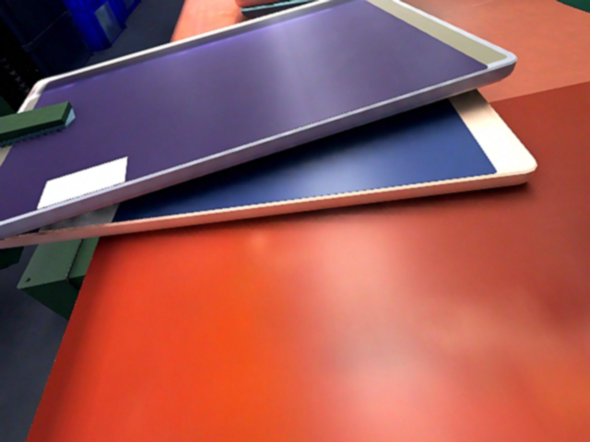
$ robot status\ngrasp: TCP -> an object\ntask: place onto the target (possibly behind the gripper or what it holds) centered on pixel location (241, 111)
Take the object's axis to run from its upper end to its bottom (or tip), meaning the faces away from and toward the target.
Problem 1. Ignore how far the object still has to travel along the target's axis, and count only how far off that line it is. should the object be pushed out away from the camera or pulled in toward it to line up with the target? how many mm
pulled in toward the camera, 18.0 mm
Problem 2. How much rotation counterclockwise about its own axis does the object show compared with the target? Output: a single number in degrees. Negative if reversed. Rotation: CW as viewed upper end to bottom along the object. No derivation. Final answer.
+15
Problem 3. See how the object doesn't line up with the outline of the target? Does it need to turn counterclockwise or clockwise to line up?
clockwise
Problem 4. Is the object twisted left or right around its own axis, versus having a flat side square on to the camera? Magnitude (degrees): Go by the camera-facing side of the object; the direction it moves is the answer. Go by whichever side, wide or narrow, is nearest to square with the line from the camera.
Right, 1°
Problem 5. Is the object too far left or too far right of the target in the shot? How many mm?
Left, 3.6 mm
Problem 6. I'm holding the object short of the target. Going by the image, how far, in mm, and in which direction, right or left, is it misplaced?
3.6 mm, left
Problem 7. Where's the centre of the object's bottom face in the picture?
[229, 88]
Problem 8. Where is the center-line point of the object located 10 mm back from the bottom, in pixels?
[224, 74]
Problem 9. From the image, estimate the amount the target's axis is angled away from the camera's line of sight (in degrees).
62°
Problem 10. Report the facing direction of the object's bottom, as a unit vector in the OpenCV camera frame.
[0.16, 0.66, 0.74]
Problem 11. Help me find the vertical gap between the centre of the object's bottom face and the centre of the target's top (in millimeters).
9.5 mm
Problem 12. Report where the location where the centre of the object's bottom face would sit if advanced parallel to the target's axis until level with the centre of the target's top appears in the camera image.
[233, 101]
